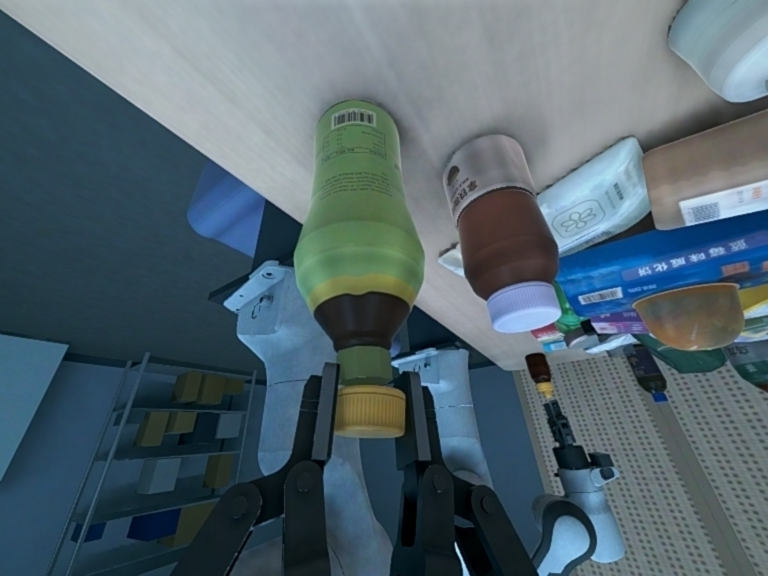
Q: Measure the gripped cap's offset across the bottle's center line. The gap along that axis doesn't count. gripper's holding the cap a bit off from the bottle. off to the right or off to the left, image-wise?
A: to the right

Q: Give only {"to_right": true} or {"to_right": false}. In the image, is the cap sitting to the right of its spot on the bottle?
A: {"to_right": true}

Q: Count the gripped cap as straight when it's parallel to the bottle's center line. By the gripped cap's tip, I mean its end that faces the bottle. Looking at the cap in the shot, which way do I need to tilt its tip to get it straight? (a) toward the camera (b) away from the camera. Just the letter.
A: a

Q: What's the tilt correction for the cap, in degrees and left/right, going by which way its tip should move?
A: 5° left

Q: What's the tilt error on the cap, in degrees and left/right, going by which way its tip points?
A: 5° right

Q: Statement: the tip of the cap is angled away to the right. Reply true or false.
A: true
